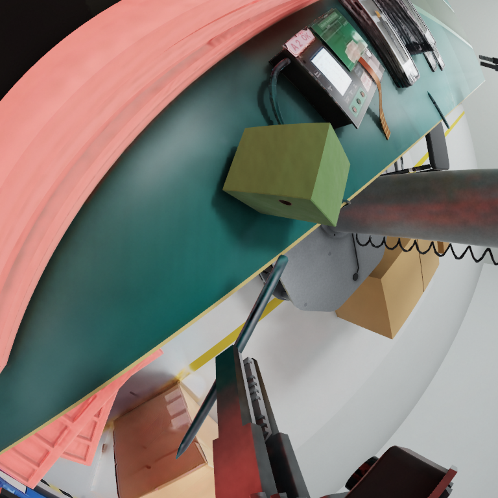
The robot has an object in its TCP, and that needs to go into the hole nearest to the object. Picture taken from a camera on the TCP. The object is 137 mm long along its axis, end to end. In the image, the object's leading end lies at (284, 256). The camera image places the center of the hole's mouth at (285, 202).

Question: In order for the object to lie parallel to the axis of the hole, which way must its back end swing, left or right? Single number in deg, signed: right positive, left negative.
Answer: 9
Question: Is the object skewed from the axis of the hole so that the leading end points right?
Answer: yes
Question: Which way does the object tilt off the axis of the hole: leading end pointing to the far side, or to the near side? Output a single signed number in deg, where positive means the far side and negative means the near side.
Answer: 8
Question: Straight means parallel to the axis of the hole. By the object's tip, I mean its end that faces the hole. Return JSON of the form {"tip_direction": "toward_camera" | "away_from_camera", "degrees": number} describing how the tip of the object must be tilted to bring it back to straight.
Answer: {"tip_direction": "toward_camera", "degrees": 8}
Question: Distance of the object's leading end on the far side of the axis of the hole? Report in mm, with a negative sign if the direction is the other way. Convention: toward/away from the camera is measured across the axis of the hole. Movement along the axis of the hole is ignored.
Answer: -2.2
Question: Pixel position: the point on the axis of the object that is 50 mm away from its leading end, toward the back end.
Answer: (241, 343)
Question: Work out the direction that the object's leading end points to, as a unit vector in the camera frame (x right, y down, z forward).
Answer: [0.45, -0.88, 0.17]
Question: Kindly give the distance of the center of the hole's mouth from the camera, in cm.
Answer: 13.5 cm
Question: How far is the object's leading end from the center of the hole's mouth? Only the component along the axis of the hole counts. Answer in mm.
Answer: 28.0 mm
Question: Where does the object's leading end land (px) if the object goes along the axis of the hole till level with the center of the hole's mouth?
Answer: (299, 205)
